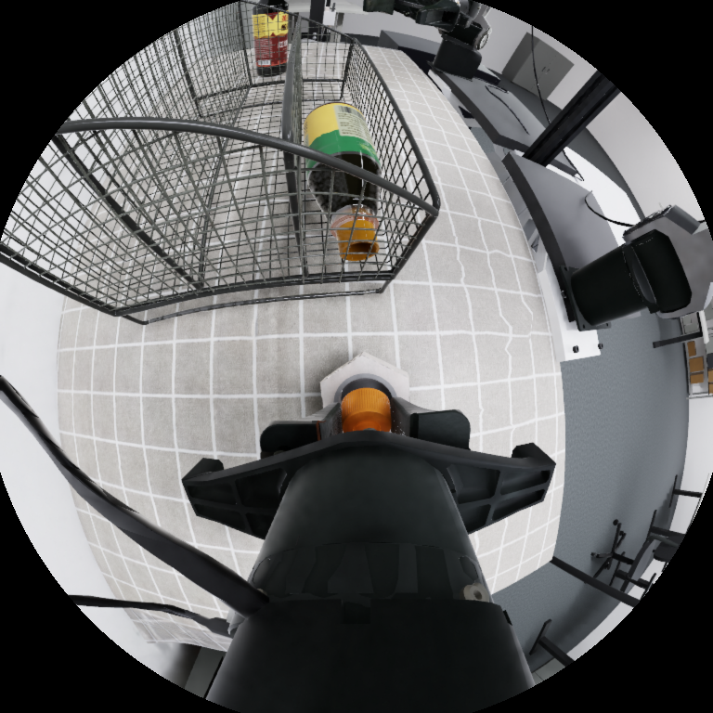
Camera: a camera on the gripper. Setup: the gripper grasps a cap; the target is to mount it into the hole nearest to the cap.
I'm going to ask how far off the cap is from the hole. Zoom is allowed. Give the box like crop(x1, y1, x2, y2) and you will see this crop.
crop(320, 350, 430, 460)
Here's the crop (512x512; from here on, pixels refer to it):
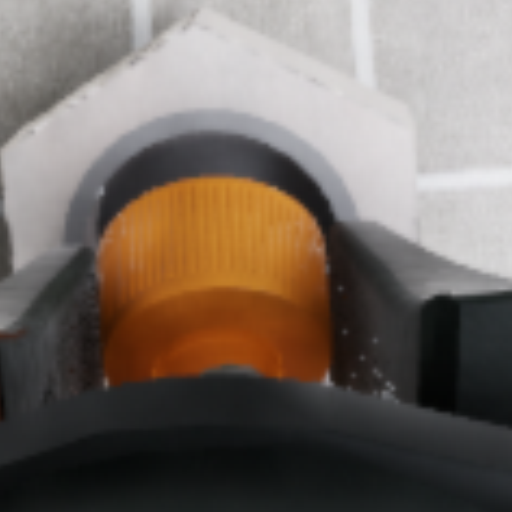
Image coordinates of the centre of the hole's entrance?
(212, 257)
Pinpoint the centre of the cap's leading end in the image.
(211, 262)
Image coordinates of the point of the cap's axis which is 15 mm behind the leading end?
(217, 340)
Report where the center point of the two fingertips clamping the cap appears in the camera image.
(216, 307)
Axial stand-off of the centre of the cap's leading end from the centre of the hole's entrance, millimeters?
7 mm
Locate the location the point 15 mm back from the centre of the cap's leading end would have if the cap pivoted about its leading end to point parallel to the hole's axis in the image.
(201, 302)
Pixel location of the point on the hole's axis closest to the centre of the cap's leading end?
(208, 274)
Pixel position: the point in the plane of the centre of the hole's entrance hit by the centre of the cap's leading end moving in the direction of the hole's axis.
(215, 246)
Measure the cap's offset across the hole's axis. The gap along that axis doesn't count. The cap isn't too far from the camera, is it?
No, it isn't.
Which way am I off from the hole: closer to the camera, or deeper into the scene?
Closer to the camera.
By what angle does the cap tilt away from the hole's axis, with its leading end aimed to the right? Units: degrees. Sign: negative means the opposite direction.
-12
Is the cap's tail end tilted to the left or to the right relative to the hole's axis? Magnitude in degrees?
Right, 12 deg
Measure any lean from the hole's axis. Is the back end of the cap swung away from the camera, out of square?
Yes
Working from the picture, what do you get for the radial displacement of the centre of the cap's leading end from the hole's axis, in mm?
2 mm
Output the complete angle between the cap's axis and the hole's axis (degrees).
24 deg
